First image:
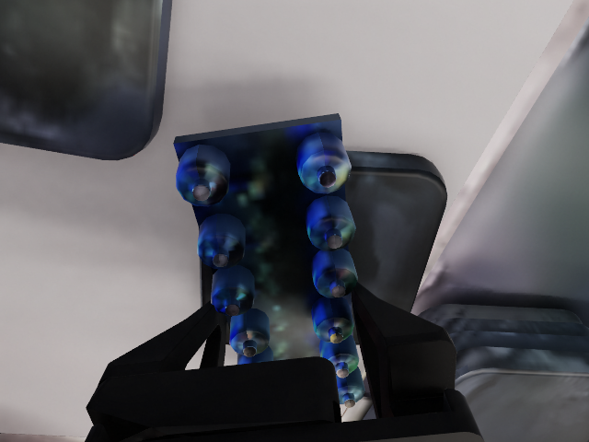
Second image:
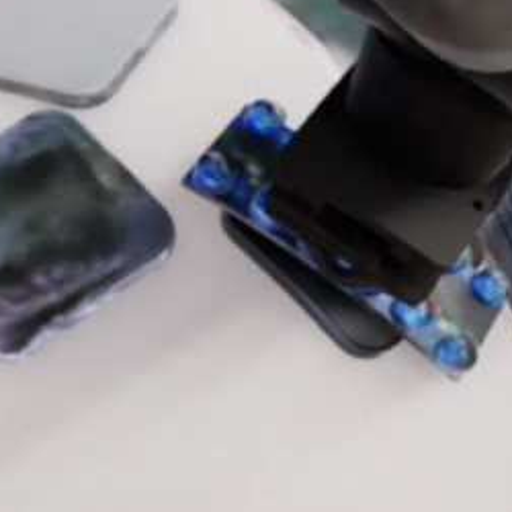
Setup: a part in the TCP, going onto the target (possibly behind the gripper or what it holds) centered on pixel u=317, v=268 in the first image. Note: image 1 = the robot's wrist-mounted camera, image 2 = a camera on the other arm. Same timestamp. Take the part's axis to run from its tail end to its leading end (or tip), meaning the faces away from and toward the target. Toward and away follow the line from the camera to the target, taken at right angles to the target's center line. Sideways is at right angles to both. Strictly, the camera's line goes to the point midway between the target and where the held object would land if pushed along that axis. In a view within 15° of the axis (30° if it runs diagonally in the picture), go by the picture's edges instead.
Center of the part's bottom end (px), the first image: (285, 284)
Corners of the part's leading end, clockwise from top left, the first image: (175, 136), (338, 113), (354, 378), (251, 393)
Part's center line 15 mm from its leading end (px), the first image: (287, 307)
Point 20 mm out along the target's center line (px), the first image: (323, 296)
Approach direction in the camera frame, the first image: [-0.09, -0.55, 0.83]
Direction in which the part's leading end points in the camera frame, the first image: [-0.09, -0.58, 0.81]
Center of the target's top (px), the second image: (365, 222)
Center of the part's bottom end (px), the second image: (356, 236)
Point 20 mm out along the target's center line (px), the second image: (379, 207)
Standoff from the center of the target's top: 8.9 mm
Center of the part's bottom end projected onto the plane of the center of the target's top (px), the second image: (350, 242)
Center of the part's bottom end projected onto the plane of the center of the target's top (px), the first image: (283, 273)
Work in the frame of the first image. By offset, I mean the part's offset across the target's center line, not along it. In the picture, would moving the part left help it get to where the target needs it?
No
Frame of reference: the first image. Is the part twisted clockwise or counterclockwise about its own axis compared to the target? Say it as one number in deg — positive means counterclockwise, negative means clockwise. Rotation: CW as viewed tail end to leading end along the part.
12.3
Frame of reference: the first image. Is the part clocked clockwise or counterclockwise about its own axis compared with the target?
Counterclockwise
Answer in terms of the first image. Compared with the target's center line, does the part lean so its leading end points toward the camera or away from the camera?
Toward
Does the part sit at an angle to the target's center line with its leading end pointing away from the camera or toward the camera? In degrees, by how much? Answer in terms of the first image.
Toward, 2.2°
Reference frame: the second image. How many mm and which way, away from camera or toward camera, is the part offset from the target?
17.0 mm toward the camera.
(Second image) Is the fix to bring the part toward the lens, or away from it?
Away from the lens, 17.0 mm.
